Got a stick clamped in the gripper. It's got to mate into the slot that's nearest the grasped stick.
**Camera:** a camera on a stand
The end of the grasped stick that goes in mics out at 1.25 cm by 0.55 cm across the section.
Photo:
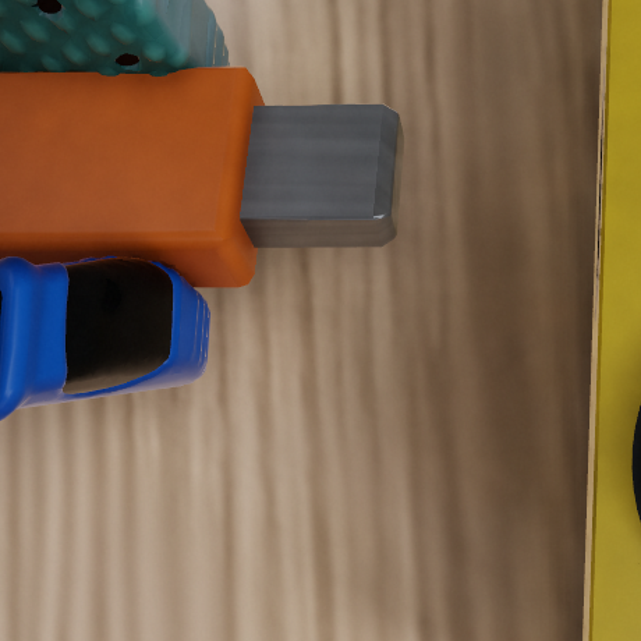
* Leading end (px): (398, 175)
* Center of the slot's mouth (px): (600, 190)
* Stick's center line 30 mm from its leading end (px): (95, 178)
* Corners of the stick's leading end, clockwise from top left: (398, 100), (406, 136), (397, 248), (389, 218)
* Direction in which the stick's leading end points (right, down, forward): [0.99, 0.02, -0.12]
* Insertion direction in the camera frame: [0.99, 0.03, -0.13]
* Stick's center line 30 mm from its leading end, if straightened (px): (96, 176)
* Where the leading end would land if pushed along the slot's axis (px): (601, 174)
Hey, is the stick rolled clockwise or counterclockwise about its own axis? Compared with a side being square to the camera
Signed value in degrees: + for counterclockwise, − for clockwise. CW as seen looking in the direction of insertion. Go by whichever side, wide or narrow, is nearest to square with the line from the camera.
+33
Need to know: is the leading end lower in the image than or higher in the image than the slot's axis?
Higher
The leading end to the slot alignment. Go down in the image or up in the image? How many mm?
Down, 1.4 mm
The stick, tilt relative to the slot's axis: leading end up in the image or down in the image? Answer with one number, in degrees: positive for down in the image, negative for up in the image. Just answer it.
0
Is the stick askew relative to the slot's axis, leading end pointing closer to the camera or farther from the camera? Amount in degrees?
0 deg
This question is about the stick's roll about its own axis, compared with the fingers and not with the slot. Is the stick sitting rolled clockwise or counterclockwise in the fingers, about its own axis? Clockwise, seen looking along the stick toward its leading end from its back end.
Counterclockwise
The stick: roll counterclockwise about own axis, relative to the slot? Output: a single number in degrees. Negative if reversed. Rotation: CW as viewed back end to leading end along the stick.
+11
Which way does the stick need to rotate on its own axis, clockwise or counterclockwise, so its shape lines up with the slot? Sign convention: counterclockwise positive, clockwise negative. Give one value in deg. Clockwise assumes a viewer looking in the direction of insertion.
-11
